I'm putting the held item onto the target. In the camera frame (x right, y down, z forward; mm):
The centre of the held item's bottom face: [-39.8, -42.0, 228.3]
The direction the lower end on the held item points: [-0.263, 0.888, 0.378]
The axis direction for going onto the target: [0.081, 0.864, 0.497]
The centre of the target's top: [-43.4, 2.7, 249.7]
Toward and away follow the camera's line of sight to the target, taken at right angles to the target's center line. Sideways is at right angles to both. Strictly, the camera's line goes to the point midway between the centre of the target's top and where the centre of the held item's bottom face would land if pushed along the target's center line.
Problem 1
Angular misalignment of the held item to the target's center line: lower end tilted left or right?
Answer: Left
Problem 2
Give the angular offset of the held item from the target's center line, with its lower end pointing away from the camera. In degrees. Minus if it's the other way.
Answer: -2
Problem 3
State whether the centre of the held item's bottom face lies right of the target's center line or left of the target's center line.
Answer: Right
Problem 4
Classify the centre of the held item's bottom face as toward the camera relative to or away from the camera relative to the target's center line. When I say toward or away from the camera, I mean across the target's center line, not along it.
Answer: Away
